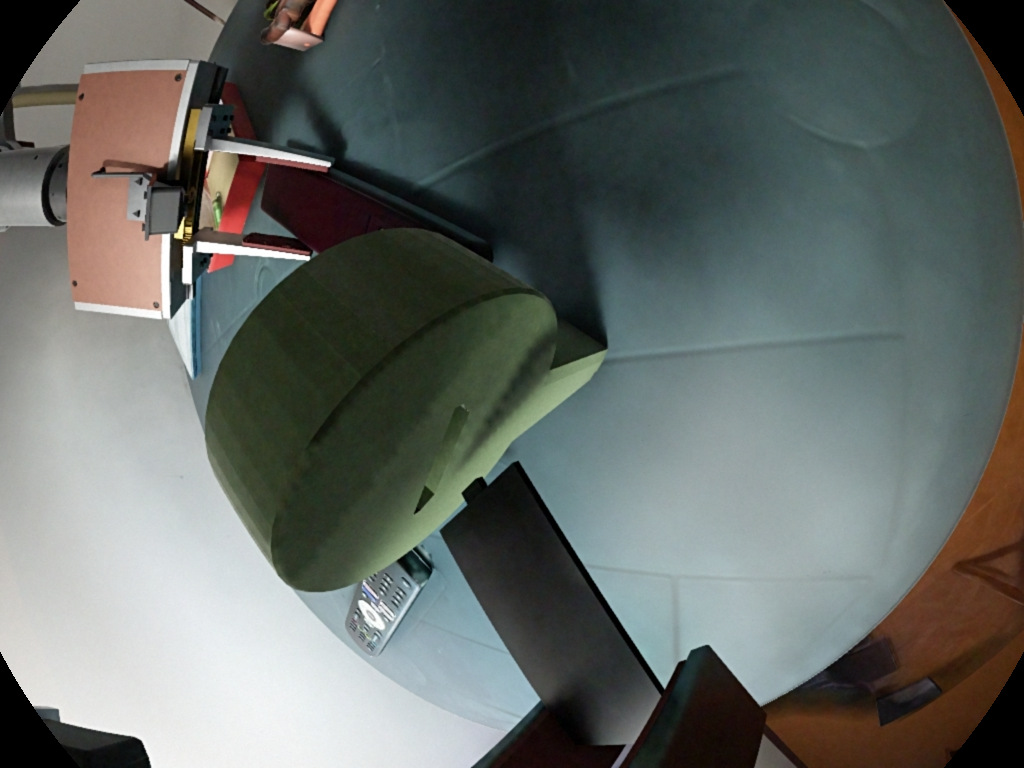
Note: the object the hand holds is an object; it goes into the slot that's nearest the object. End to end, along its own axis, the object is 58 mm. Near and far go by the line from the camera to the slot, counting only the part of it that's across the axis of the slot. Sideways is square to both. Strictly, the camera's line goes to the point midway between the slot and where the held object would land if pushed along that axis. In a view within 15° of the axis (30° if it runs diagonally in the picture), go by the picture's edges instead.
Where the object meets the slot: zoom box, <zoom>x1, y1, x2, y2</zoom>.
<zoom>170, 198, 740, 768</zoom>
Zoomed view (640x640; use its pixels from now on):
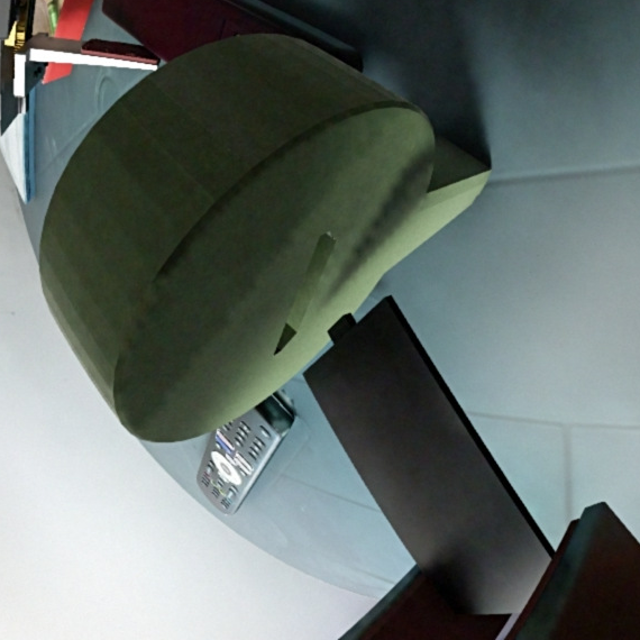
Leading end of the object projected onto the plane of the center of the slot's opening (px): (306, 294)
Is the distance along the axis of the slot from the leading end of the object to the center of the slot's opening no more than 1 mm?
No
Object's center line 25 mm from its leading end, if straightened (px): (457, 419)
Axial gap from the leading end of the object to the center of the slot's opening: 7 mm
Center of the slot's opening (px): (304, 297)
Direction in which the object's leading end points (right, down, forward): [-0.50, -0.77, 0.39]
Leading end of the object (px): (338, 322)
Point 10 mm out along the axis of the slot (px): (347, 336)
